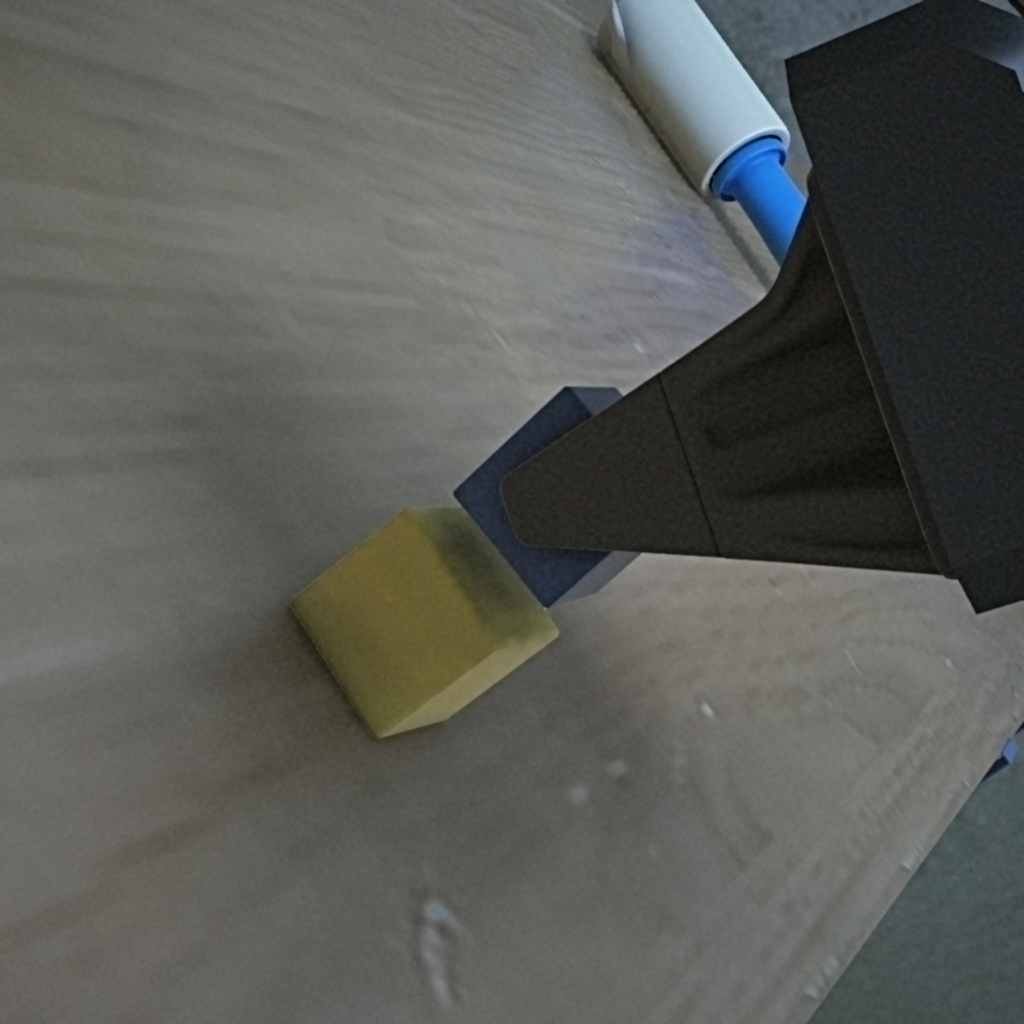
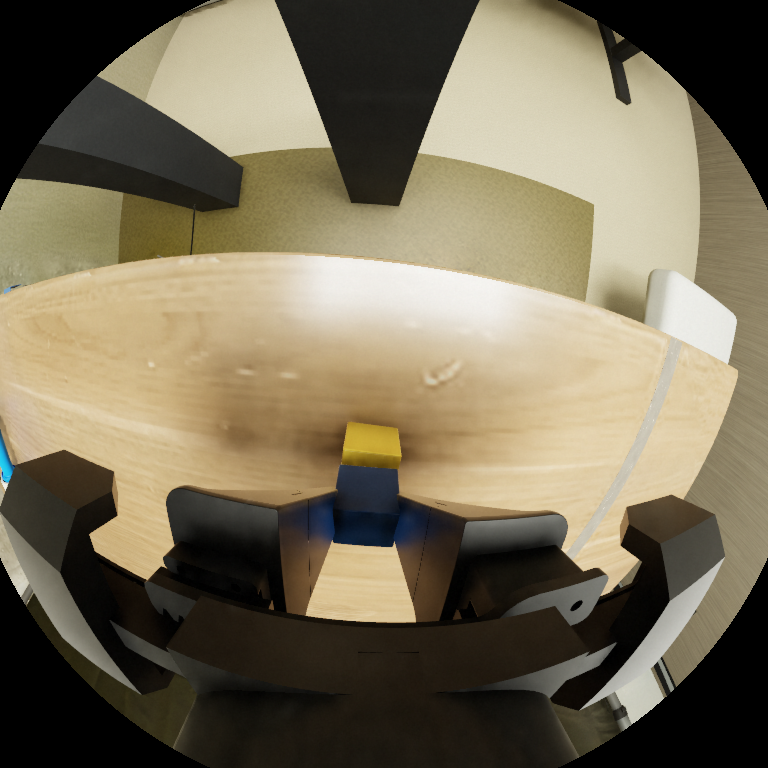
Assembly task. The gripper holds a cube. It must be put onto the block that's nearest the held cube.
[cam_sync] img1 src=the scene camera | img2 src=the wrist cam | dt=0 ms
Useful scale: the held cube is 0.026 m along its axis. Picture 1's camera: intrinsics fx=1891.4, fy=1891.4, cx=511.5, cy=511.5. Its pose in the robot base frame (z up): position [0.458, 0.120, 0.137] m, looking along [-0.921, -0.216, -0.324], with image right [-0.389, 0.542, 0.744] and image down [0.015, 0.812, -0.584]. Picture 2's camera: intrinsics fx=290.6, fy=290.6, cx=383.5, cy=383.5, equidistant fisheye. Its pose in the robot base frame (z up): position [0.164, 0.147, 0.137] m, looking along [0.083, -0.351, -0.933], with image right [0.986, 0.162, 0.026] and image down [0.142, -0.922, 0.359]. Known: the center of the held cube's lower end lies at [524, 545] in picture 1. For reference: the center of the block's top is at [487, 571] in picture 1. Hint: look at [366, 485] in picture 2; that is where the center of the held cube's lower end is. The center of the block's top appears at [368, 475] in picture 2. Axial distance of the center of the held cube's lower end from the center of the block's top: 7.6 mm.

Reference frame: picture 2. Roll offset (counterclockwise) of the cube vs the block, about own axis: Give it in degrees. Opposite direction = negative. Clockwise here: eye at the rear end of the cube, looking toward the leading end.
3
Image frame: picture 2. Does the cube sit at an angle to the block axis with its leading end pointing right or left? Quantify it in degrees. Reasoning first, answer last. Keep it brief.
Leading end at [366, 485]
20 mm back along its center line: [365, 519]
If it were straight, that would be at [365, 516]
The difference has a component of 0.6 px left
At about 2.48 px/mm, that's 0.6 / 2.48 = 0.2 mm
Its rear end leans asin(0.2 / 20) = 1° that way, so its leading end points right
So: right, 1 deg
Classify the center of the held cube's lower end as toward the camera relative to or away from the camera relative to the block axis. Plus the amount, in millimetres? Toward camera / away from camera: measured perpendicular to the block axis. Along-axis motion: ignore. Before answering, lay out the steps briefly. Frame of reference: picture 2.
Picture 2: leading end at [366, 485], block at [368, 475]
Picture 1: leading end at [524, 545], block at [487, 571]
Let g be the gap along the axis, d the offset away from picture 2's camera, and s the offset to the right in picture 2
s ≈ -0.8 mm
In picture 2 it looks 4.5 mm out along the axis: 0.63 g + 0.78 d = 4.5
In picture 1 it looks 7.3 mm out along the axis: 0.94 g + 0.04 d - 0.35 s = 7.3
Solving: g = 7.5 mm, d = -0.3 mm
So: toward, 0.3 mm
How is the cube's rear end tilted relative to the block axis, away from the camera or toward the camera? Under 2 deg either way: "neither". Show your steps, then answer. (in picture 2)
Leading end at [366, 485]
20 mm back along its center line: [365, 519]
If it were straight, that would be at [365, 516]
The difference has a component of 2.5 px away from the camera
At about 1.61 px/mm, that's 2.5 / 1.61 = 1.6 mm
Its rear end leans asin(1.6 / 20) = 5° that way, so its leading end points toward the camera
So: away
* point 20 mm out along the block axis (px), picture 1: [579, 499]
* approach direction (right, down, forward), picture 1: [-0.74, 0.58, 0.32]
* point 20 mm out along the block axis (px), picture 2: [367, 504]
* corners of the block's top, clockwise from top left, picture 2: [342, 448], [402, 456], [391, 498], [338, 492]
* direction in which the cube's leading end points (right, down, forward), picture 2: [-0.01, -0.43, 0.90]
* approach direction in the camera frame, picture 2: [-0.03, -0.36, 0.93]
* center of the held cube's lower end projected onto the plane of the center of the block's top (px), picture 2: [367, 475]
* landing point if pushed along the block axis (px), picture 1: [490, 572]
